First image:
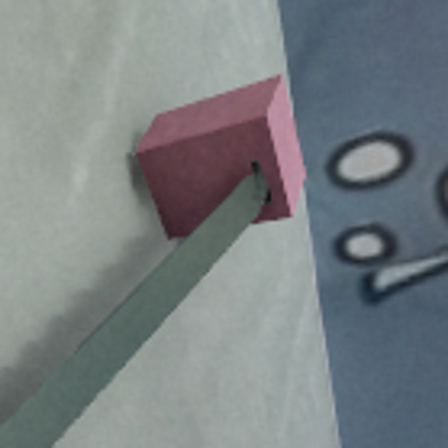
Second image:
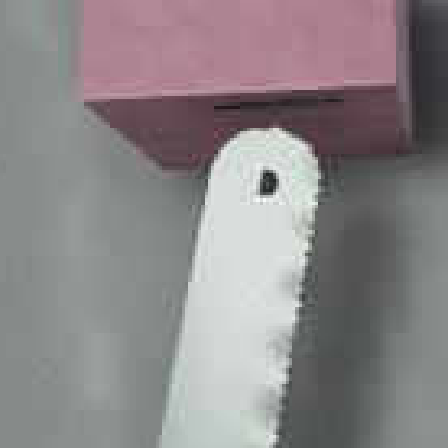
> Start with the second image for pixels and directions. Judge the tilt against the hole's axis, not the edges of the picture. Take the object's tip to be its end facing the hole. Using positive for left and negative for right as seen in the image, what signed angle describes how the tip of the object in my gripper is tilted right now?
-10°
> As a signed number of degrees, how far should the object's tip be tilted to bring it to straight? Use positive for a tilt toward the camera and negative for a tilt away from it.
-8°
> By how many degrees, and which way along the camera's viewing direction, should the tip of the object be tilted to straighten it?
8° away from the camera
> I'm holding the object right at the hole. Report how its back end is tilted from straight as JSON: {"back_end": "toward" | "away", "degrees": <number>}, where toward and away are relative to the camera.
{"back_end": "away", "degrees": 8}
